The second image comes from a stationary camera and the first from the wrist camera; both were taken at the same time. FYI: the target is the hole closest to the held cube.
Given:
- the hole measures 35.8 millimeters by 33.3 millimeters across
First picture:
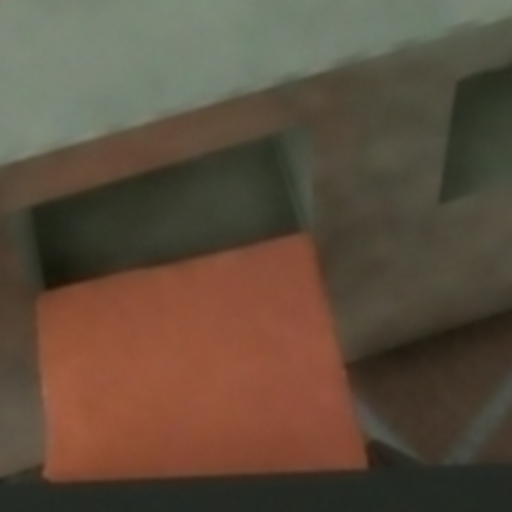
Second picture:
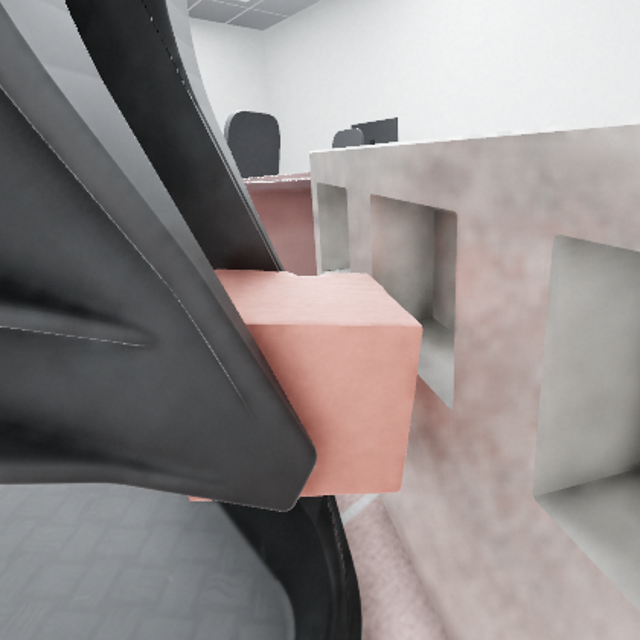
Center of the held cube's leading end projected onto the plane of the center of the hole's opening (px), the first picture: [181, 287]
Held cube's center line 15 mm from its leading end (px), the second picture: [312, 366]
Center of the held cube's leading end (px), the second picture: [384, 366]

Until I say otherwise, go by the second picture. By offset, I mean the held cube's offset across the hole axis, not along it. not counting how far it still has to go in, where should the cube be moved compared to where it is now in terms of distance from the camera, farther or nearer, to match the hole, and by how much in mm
nearer, 7.9 mm

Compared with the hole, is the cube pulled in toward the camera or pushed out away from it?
Pushed out
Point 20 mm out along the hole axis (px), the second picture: [305, 298]

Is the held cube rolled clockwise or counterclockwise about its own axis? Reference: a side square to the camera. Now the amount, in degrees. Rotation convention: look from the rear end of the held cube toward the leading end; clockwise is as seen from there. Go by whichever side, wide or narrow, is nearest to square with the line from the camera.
27 degrees clockwise
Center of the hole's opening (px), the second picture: [404, 284]

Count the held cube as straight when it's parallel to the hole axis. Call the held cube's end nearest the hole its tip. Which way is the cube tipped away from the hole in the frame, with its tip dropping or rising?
dropping

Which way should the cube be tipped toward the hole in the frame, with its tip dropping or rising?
rising

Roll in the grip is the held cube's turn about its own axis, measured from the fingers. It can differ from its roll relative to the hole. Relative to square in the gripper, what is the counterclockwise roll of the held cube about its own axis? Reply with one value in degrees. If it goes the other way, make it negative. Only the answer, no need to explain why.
5
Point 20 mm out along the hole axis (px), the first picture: [216, 406]
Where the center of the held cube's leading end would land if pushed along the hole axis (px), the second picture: [404, 362]

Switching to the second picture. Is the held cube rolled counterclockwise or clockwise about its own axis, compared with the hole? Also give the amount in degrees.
1 degree counterclockwise

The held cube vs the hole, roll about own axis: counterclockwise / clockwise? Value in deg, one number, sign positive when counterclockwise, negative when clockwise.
1
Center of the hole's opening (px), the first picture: [171, 231]
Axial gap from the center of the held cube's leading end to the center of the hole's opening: 4.6 mm
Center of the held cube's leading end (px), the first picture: [190, 322]
